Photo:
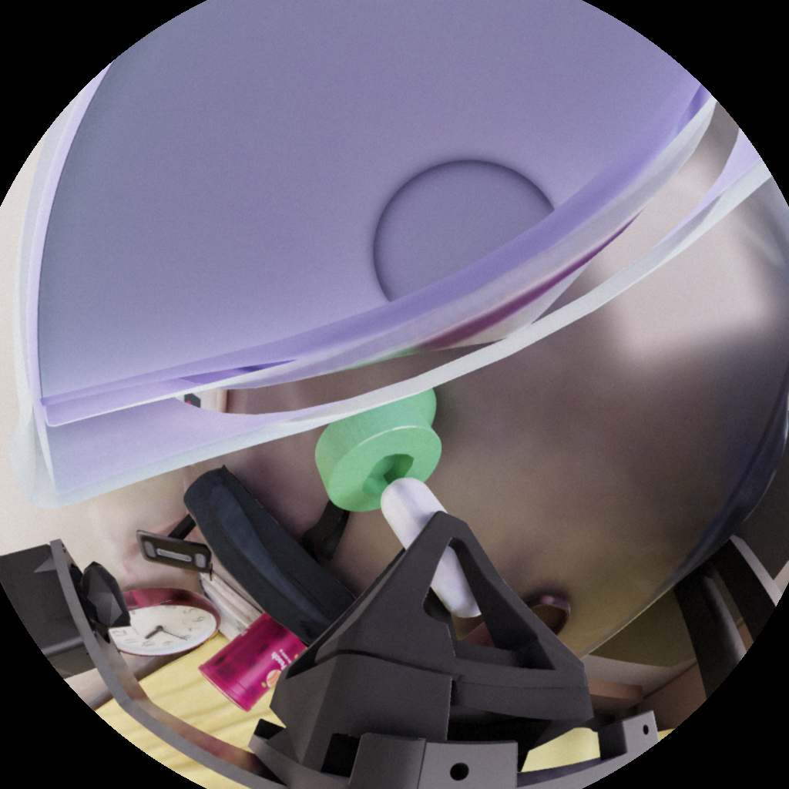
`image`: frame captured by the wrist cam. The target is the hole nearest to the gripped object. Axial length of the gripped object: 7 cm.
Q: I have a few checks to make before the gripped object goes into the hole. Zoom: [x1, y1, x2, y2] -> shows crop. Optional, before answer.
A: [300, 410, 510, 620]
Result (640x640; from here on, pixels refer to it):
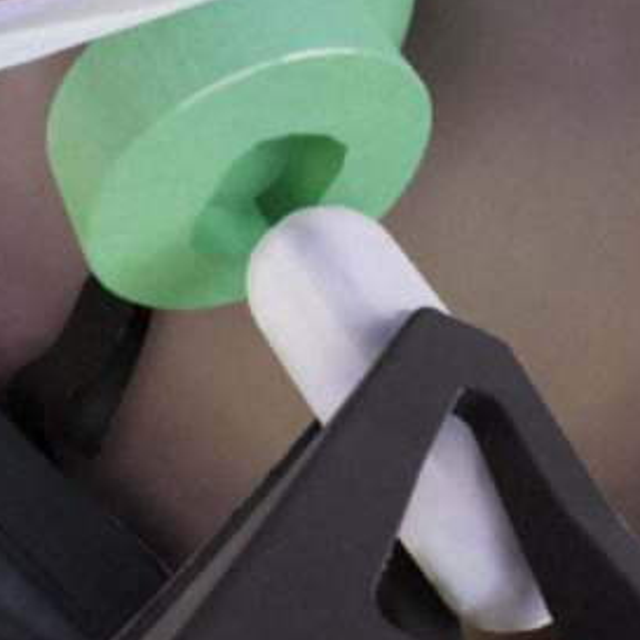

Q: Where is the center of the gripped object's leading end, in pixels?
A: (287, 228)

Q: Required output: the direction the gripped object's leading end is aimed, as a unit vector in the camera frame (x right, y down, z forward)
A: [-0.50, -0.58, 0.64]

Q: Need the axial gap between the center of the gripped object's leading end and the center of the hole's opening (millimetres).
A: 8.1

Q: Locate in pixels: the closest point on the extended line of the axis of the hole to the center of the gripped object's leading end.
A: (290, 234)

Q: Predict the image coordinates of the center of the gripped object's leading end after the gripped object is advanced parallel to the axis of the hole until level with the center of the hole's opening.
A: (265, 190)

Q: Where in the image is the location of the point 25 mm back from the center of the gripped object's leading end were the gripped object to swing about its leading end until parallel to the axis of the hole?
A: (365, 358)

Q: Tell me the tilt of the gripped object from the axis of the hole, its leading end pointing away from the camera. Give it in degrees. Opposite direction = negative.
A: -4

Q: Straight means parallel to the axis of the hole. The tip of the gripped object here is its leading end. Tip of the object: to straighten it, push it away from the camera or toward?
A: Away

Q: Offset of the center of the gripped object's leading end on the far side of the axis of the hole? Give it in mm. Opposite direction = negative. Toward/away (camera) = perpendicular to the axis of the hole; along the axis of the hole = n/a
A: -2.4

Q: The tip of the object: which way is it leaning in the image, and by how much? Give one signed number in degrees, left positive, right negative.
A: 4°
